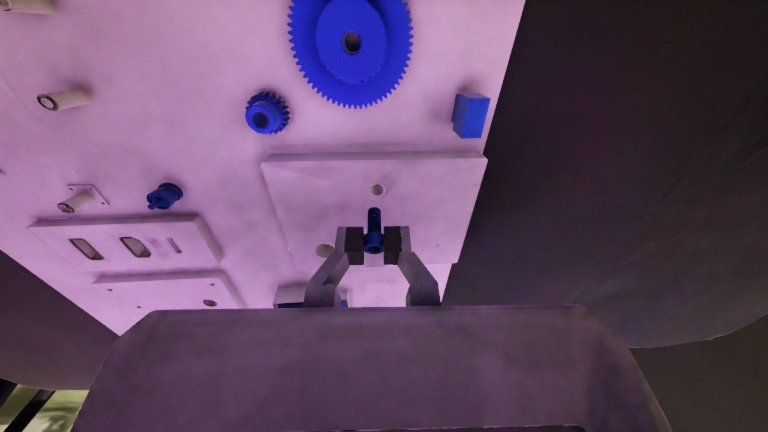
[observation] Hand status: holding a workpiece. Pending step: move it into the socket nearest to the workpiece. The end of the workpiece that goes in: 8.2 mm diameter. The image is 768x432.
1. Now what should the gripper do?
Swing the workpiece's rear end 4° right and 15° toward the camera, pivoting on its leading end. Move the workpiece 3.1 mm right and 0.8 mm toward the camera. Then push it straight in.
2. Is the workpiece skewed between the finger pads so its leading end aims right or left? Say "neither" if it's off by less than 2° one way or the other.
neither
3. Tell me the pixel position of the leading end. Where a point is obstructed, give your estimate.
(374, 210)
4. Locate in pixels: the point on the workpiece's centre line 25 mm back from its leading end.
(373, 244)
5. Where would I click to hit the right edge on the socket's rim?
(383, 189)
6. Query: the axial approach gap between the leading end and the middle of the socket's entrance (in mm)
23.6 mm
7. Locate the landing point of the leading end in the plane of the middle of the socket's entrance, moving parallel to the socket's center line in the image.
(372, 191)
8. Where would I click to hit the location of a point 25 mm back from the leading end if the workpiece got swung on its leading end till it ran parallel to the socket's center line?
(376, 237)
